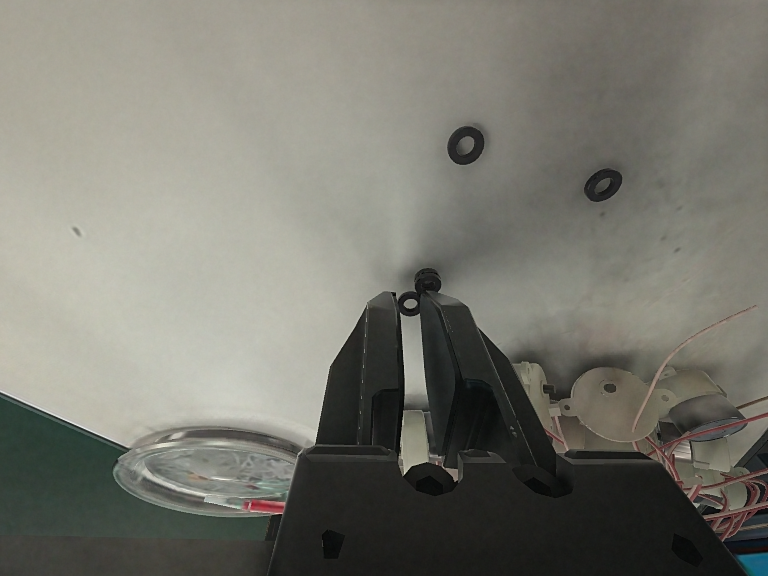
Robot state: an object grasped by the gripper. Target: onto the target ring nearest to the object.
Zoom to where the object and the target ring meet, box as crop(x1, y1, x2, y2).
crop(350, 240, 450, 340)
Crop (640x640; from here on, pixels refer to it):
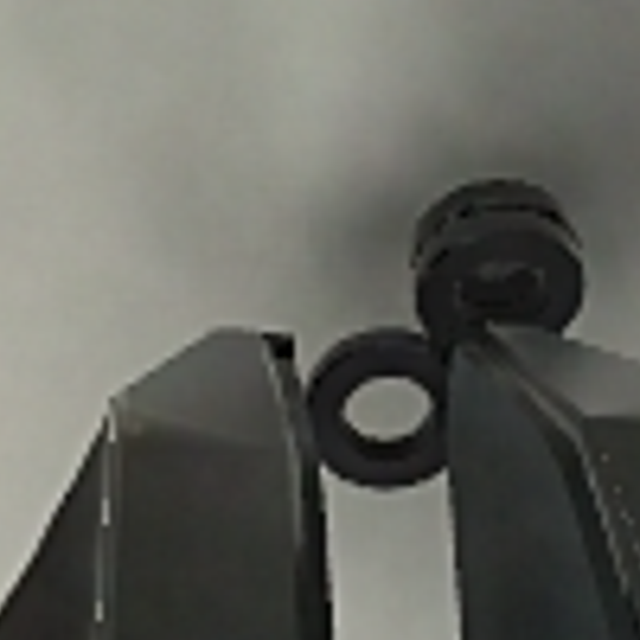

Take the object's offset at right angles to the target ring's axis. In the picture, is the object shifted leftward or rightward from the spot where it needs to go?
It's shifted leftward.

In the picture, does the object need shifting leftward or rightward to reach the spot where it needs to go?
It needs shifting rightward.

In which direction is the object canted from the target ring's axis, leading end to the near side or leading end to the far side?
far side

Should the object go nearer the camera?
Yes

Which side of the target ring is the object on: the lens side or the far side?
the far side

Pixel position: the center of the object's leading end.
(386, 400)

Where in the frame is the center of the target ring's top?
(500, 298)

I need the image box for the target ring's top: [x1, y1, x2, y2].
[414, 231, 587, 362]

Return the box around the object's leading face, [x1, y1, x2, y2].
[301, 324, 471, 473]

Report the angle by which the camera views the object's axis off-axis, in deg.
30 deg

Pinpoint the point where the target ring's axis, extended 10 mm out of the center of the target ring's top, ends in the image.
(525, 424)

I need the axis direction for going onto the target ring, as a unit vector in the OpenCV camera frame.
[-0.02, -0.65, 0.76]

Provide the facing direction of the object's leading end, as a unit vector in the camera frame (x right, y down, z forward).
[0.01, -0.45, 0.89]

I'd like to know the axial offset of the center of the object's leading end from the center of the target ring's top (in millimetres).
2.3 mm

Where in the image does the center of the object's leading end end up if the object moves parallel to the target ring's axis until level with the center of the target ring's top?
(382, 372)
